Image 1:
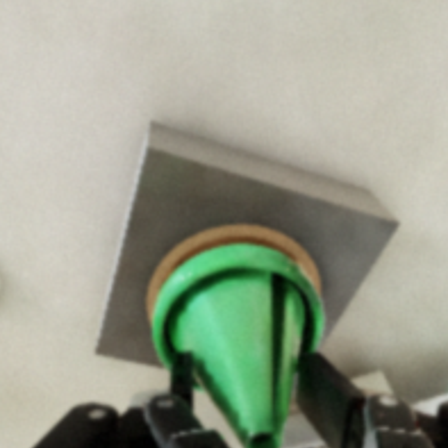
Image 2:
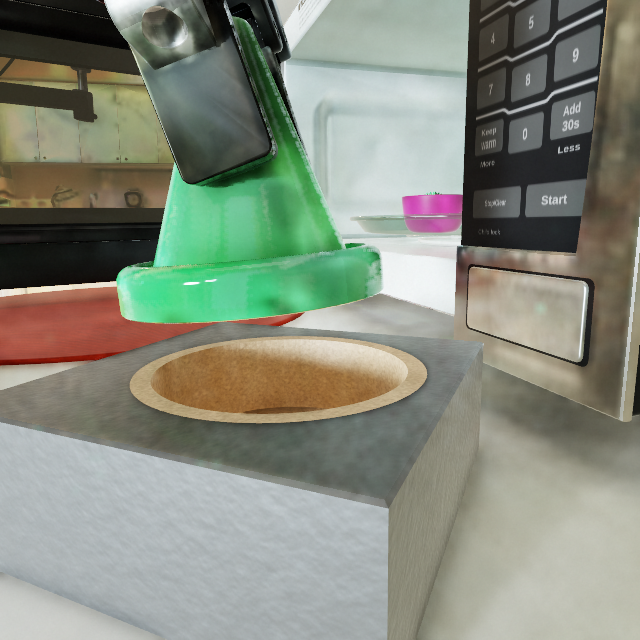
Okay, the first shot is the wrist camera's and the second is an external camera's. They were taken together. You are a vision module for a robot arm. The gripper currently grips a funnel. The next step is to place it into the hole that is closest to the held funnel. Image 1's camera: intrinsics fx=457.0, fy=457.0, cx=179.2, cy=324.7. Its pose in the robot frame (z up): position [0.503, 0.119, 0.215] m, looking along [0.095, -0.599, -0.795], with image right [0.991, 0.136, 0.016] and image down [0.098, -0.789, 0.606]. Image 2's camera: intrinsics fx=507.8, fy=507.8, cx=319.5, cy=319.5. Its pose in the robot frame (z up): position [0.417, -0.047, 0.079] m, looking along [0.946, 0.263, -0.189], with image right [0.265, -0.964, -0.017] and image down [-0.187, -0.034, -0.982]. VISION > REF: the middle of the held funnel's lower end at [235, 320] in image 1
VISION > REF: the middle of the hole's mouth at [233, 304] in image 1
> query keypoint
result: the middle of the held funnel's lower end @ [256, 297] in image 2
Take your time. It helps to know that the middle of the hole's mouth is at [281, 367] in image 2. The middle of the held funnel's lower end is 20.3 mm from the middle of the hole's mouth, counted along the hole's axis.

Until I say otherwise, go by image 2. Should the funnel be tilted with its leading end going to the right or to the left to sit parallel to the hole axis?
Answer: Left

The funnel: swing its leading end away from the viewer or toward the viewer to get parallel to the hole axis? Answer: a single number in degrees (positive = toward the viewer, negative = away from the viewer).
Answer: -1

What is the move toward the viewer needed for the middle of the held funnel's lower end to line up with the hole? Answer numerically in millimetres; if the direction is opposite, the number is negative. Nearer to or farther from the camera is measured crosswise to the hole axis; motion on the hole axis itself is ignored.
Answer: -0.3

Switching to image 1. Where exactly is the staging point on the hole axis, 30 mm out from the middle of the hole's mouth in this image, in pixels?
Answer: [241, 345]

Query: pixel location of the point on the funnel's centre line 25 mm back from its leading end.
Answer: [243, 356]

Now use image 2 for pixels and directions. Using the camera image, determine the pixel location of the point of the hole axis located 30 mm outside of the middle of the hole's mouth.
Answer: [277, 261]

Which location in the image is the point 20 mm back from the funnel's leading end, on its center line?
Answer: [248, 224]

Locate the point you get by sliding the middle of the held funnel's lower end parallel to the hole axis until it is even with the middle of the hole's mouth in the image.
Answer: [259, 369]

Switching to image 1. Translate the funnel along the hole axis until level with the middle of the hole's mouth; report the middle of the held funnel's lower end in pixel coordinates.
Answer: [230, 294]
